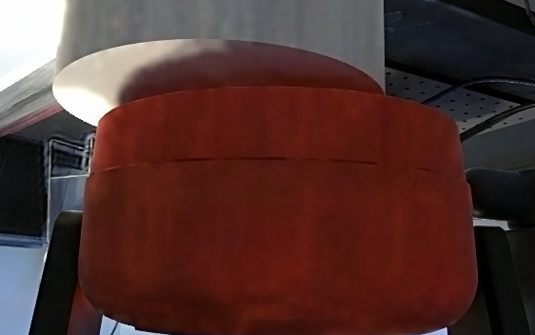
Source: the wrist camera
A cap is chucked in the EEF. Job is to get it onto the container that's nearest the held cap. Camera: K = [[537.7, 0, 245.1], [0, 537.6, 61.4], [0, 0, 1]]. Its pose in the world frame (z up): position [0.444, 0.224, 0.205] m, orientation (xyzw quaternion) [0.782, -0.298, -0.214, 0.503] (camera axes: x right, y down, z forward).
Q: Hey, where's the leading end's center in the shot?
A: [274, 136]

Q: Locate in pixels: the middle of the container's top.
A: [220, 110]

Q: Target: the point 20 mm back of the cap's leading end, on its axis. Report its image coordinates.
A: [274, 236]

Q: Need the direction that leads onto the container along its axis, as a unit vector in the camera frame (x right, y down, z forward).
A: [0.03, -0.91, 0.40]

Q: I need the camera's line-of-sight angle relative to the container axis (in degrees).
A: 72

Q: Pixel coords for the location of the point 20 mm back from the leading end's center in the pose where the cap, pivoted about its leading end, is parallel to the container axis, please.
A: [273, 236]

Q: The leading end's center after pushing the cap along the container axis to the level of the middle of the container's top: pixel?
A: [274, 119]

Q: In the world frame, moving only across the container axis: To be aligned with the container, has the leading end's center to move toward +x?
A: No

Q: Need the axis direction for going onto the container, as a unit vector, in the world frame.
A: [0.00, 0.00, -1.00]

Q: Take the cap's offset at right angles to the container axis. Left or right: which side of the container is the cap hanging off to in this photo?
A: right

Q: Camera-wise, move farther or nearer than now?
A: Nearer

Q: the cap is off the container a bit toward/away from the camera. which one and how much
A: away, 4.9 mm

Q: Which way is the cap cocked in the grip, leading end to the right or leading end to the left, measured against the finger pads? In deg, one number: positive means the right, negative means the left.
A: -1

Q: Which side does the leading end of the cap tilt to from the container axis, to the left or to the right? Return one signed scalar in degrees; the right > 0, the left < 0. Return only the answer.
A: -1

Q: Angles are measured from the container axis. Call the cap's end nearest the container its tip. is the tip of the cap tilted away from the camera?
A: no

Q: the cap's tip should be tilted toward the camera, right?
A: no

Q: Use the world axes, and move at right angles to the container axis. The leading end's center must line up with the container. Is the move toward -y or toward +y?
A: +y

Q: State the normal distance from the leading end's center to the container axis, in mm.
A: 12.5
